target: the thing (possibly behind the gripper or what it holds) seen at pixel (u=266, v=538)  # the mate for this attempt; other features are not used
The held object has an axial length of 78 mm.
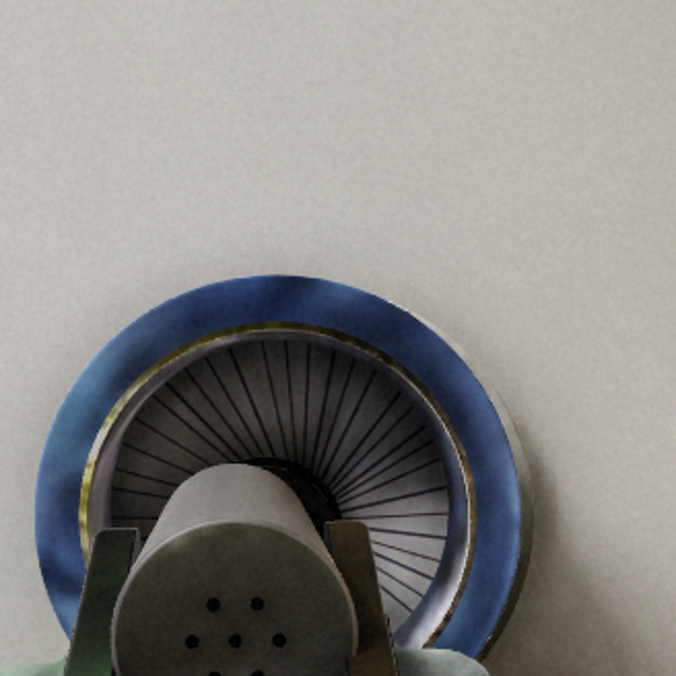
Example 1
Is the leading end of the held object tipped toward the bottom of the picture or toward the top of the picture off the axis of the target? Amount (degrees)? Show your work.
Leading end at [234, 539]
50 mm back along its center line: [235, 592]
If it were straight, that would be at [217, 581]
The difference has a component of 11.2 px toward the bottom of the picture
At about 6.35 px/mm, that's 11.2 / 6.35 = 1.8 mm
Its rear end leans asin(1.8 / 50) = 2° that way, so its leading end points toward the top of the picture
=> 2° up
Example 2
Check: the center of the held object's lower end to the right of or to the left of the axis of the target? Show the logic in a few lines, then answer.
Leading end at [234, 539], target at [266, 538]
Gap along the axis ≈ 2.2 mm
Pushed straight on, it lands at [235, 537]
Its miss has a component of 31.1 px to the left
Scale that way ≈ 4.78 px/mm
Offset = 31.1 / 4.78 = 6.5 mm
=> left
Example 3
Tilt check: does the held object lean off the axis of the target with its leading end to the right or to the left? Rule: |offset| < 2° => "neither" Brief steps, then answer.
Leading end at [234, 539]
50 mm back along its center line: [235, 592]
If it were straight, that would be at [217, 581]
The difference has a component of 17.4 px to the right
At about 6.45 px/mm, that's 17.4 / 6.45 = 2.7 mm
Its rear end leans asin(2.7 / 50) = 3° that way, so its leading end points to the left
=> left
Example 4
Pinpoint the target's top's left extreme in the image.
[194, 538]
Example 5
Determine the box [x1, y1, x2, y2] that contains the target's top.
[196, 468, 335, 606]
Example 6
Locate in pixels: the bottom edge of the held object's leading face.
[235, 613]
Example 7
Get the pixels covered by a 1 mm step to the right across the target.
4.8
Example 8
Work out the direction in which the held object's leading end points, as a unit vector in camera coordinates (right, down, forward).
[-0.08, -0.14, 0.99]
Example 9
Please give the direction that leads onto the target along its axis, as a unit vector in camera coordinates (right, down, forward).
[-0.03, -0.10, 0.99]
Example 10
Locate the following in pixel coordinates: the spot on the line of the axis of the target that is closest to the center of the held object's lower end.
[266, 539]
